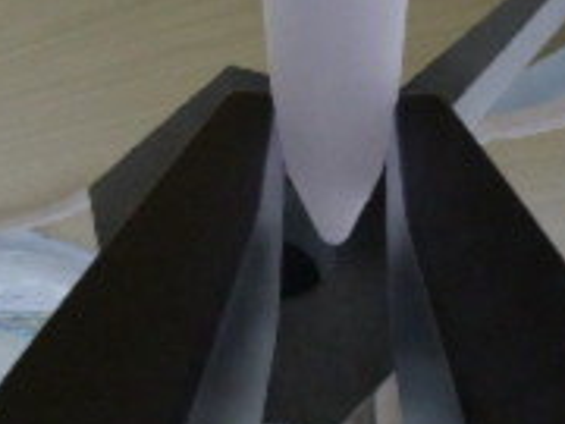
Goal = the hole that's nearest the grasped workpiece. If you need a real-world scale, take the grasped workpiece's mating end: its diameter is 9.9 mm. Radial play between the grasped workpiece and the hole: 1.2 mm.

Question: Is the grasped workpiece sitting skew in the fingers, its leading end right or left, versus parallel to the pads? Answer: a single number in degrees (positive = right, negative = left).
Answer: -1

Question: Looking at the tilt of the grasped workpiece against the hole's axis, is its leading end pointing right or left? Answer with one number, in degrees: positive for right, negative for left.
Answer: 4

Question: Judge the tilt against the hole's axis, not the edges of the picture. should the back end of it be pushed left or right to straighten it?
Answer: right

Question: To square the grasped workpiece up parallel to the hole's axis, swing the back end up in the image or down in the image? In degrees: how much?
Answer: Down, 16°

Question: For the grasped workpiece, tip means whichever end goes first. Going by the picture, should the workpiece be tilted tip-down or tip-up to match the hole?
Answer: tip-up

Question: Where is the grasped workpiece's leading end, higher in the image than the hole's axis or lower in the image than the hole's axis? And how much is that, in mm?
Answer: Higher, 0.5 mm
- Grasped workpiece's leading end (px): [334, 230]
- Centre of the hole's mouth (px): [276, 240]
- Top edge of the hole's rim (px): [277, 182]
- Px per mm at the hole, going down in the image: 9.5
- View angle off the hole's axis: 14°
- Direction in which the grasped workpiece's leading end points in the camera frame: [0.02, 0.58, 0.81]

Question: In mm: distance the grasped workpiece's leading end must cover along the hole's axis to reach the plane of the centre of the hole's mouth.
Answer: Unclear from nearly end-on: probably 0 to 6 mm. A look from the side would help.
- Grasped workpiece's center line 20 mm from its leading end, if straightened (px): [354, 162]
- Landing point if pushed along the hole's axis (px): [332, 236]
